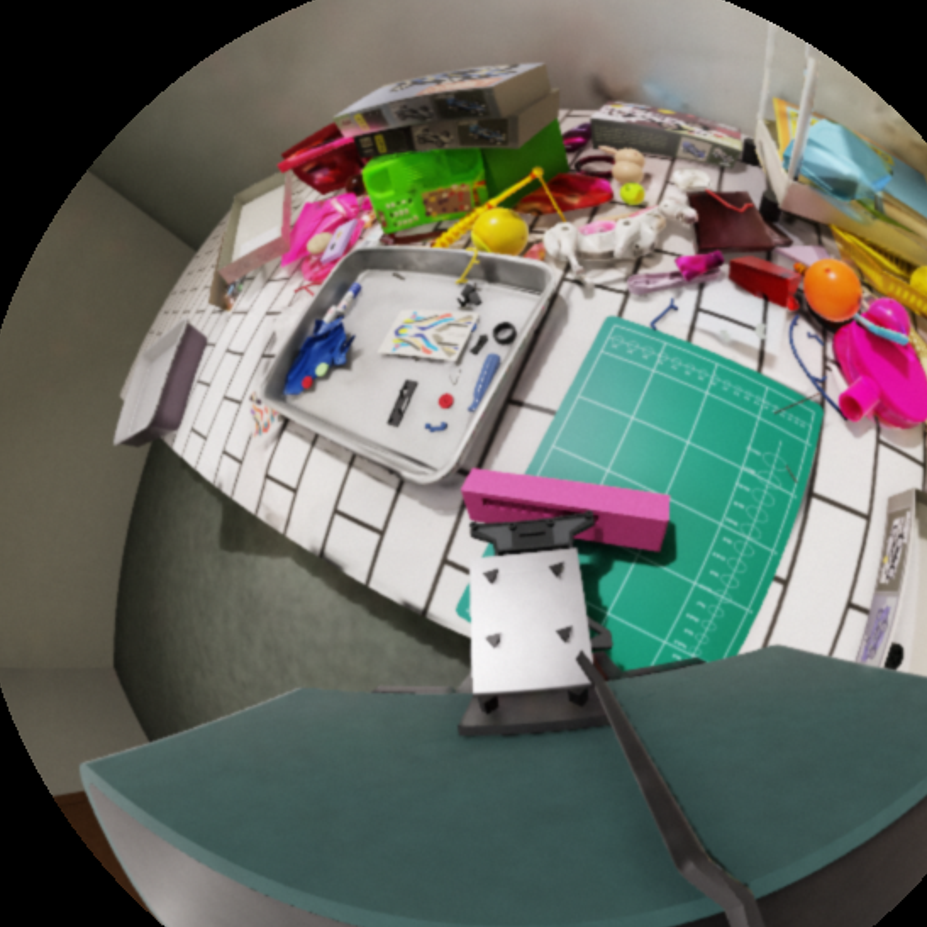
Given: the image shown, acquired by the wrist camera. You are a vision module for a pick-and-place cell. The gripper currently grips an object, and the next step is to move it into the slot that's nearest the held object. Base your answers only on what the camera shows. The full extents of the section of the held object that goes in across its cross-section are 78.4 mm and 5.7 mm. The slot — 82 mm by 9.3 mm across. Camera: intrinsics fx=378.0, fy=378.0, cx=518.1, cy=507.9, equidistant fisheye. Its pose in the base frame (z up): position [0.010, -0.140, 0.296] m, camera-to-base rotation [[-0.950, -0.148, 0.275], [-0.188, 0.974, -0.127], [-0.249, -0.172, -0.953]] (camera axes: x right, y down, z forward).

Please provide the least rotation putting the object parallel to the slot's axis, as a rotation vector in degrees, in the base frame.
[1, 10, -16]

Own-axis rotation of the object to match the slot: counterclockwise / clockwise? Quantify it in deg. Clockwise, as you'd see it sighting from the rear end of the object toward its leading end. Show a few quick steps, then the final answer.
Across its leading end, its midline runs from (470, 524) to (591, 512)
Matched to the slot, that would run from (470, 524) to (591, 512)
So it's rolled about 0°
Final answer: 0°

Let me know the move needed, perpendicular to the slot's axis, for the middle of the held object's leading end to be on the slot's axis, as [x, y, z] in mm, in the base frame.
[0.2, 5.3, -8.3]

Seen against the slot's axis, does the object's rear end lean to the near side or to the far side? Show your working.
Leading end at (531, 518)
20 mm back along its center line: (533, 544)
If it were straight, that would be at (522, 543)
The difference has a component of 1.6 px to the near side
At about 0.93 px/mm, that's 1.6 / 0.93 = 1.7 mm
Its rear end leans asin(1.7 / 20) = 5° that way, so its leading end points to the far side
Final answer: Near side

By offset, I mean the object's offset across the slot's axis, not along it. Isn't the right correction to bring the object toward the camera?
No

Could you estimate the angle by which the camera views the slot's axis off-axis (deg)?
51°

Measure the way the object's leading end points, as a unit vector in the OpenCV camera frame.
[-0.04, -0.74, 0.67]

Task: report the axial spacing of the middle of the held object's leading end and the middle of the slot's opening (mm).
15.9 mm

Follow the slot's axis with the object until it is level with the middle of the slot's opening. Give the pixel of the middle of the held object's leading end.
(537, 500)

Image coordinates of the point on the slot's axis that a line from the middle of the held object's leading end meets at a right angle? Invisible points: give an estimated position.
(532, 528)
